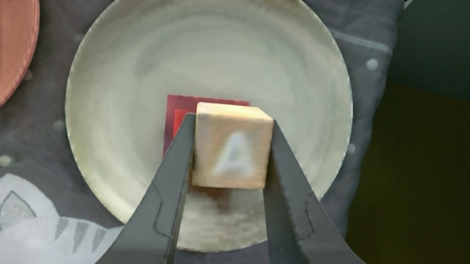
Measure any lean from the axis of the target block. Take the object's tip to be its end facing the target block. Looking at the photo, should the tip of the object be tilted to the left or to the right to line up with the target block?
To the right.
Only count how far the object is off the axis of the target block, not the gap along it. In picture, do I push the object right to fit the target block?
No
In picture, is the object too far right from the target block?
Yes
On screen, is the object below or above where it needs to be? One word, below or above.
above
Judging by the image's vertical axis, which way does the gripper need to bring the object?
Down
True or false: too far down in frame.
False
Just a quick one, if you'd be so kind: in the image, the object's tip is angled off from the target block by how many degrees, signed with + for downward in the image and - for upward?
-12°
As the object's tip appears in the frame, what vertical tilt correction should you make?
Tip tilted down
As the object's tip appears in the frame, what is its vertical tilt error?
Tip tilted up
